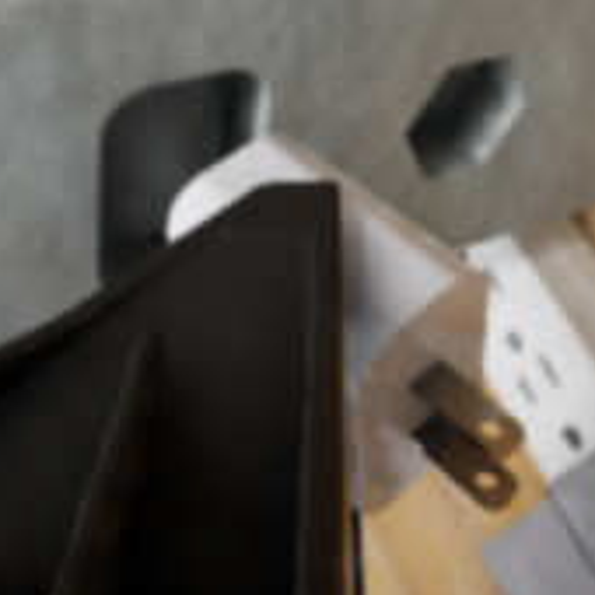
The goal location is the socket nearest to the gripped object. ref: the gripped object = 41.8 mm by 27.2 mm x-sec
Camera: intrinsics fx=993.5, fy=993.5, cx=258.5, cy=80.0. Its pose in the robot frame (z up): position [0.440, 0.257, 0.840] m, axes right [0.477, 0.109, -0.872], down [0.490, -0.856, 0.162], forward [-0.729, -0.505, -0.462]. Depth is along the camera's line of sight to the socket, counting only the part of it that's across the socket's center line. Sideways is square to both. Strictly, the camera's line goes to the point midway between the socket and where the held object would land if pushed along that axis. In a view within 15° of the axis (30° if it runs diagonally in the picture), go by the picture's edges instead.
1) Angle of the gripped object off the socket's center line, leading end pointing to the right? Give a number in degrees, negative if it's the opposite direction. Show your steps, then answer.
Leading end at [242, 245]
50 mm back along its center line: [469, 439]
If it were straight, that would be at [416, 474]
The difference has a component of 65.0 px to the right
At about 7.38 px/mm, that's 65.0 / 7.38 = 8.8 mm
Its back end leans asin(8.8 / 50) = 10° that way, so its leading end points to the left
=> -10

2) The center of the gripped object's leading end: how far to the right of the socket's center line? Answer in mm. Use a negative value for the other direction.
2.3

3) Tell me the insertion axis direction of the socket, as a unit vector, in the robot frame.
[-1.00, 0.00, 0.00]

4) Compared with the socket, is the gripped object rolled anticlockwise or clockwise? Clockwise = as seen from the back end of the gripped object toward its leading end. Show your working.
Across its leading end, its midline runs from [178, 289] to [301, 204]
Matched to the socket, that would run from [177, 276] to [301, 217]
So it's rolled about 13° anticlockwise
=> anticlockwise

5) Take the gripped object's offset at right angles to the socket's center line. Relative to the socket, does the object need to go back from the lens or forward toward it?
Forward toward the lens, 3.1 mm.

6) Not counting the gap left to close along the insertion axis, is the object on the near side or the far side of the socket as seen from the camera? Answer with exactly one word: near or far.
far

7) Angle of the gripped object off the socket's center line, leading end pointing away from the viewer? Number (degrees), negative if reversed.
-5

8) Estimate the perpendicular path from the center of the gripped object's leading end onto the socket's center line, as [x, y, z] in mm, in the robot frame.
[0.0, 1.4, 3.6]

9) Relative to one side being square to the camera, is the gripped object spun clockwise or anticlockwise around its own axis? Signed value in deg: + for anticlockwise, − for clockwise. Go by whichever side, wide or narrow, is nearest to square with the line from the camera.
-26

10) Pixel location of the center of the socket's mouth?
[184, 189]

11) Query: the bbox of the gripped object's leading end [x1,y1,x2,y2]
[158, 114, 308, 366]

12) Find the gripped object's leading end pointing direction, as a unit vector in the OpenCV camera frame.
[-0.64, -0.43, 0.64]

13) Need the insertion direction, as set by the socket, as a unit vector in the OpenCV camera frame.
[-0.48, -0.49, 0.73]

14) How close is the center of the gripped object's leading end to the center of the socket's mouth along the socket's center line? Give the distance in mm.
16.1 mm

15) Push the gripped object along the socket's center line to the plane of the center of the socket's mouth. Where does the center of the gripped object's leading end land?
[201, 191]
